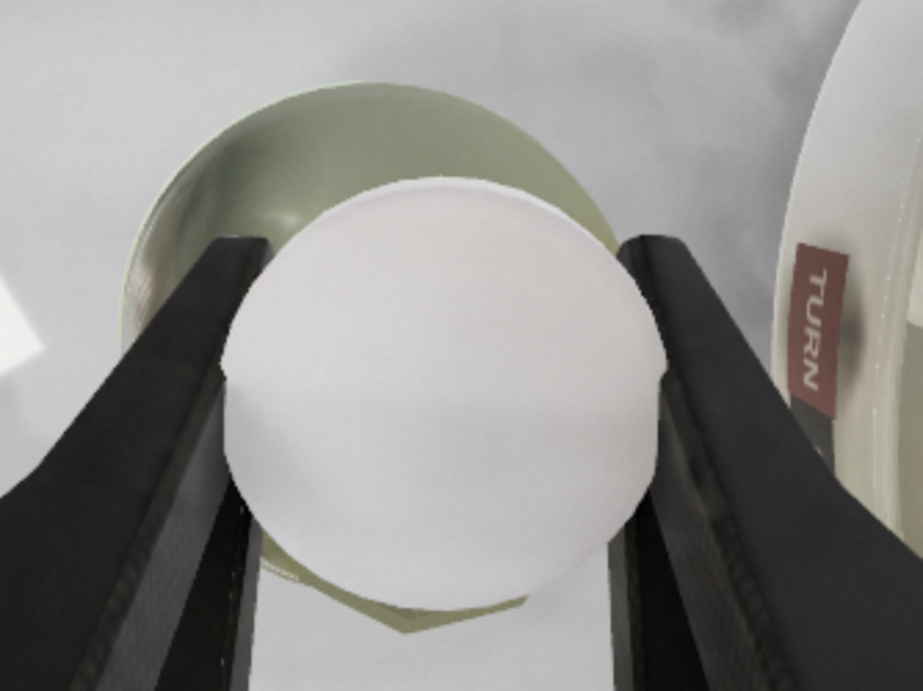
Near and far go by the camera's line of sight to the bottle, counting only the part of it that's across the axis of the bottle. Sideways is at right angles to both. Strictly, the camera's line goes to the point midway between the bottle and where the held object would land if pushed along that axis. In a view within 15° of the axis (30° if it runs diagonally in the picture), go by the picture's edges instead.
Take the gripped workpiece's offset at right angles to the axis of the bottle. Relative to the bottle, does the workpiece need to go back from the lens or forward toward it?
Back from the lens, 10.8 mm.

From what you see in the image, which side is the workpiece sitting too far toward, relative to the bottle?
The right

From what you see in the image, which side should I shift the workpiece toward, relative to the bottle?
The left

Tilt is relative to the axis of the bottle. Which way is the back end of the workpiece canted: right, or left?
It's canted left.
